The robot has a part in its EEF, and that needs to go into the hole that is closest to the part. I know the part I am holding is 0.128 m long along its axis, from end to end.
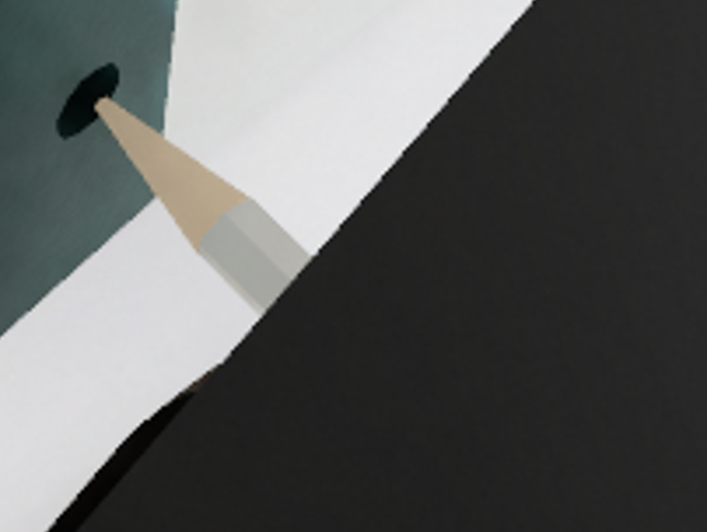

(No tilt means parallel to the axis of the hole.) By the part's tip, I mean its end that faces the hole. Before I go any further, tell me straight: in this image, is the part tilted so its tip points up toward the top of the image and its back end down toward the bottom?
Yes
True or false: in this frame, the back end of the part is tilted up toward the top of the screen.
False
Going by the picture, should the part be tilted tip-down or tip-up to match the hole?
tip-down
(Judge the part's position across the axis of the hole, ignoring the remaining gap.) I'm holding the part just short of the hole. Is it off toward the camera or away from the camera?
It's off away from the camera.
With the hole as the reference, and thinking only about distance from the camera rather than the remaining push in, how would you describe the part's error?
Further from the camera than the target
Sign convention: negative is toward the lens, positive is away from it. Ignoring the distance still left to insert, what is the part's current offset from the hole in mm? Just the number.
2
